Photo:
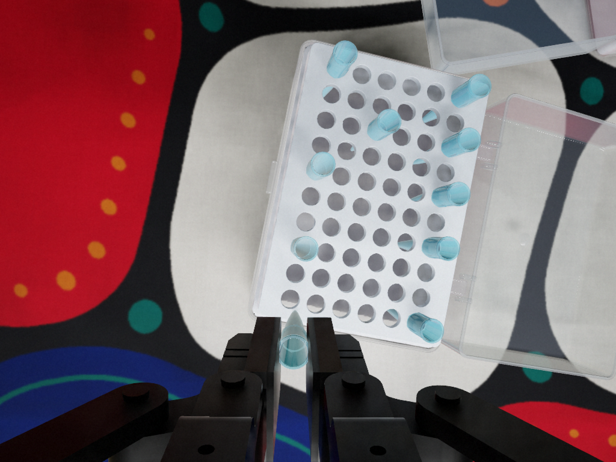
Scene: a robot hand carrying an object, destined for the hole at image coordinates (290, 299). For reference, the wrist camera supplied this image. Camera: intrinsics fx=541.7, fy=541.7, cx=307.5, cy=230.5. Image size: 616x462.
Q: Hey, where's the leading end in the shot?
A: (294,312)

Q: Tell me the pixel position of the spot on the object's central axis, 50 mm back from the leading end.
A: (294,336)

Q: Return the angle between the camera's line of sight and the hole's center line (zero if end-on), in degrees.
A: 9°

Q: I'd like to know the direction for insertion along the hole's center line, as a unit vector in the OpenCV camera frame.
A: [-0.12, 0.00, 0.99]

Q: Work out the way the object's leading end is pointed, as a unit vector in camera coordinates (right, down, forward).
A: [-0.02, 0.00, 1.00]

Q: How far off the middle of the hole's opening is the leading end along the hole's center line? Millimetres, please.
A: Can't tell exactly from nearly end-on: roughly 0 to 17 mm. A side view would help.

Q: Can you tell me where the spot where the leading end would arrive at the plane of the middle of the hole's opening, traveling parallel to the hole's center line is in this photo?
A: (294,311)

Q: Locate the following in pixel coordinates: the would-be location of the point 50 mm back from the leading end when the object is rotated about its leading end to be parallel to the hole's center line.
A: (310,336)

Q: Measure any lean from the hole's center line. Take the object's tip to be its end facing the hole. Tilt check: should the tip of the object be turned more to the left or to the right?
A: left

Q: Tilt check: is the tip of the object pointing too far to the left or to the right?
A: right

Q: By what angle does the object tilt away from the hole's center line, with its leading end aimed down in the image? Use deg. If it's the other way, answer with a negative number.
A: 0

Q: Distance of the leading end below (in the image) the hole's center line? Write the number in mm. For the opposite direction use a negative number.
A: 5

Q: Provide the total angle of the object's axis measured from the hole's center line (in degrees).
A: 6°
